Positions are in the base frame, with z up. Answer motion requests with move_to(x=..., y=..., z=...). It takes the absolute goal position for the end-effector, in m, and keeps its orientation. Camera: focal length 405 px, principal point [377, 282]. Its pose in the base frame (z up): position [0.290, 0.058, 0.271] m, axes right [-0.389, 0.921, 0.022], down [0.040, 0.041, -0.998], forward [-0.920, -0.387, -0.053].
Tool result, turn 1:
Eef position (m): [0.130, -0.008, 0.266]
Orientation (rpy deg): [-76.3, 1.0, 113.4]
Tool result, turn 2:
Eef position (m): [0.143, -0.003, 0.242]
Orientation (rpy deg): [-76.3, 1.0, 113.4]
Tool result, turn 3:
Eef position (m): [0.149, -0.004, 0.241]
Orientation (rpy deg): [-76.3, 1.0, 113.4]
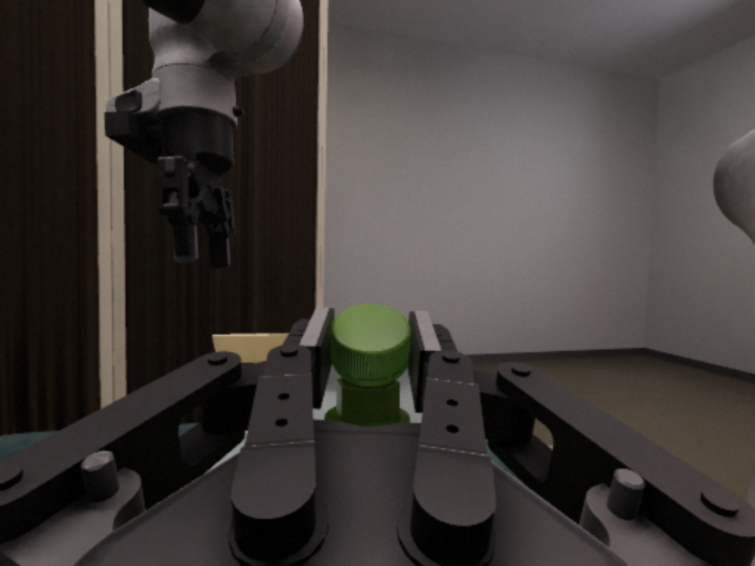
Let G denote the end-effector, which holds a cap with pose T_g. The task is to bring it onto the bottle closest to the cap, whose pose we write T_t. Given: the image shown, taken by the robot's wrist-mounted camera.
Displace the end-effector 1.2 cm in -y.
move_to(x=0.149, y=-0.016, z=0.241)
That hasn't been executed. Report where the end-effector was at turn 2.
[0.143, -0.003, 0.242]
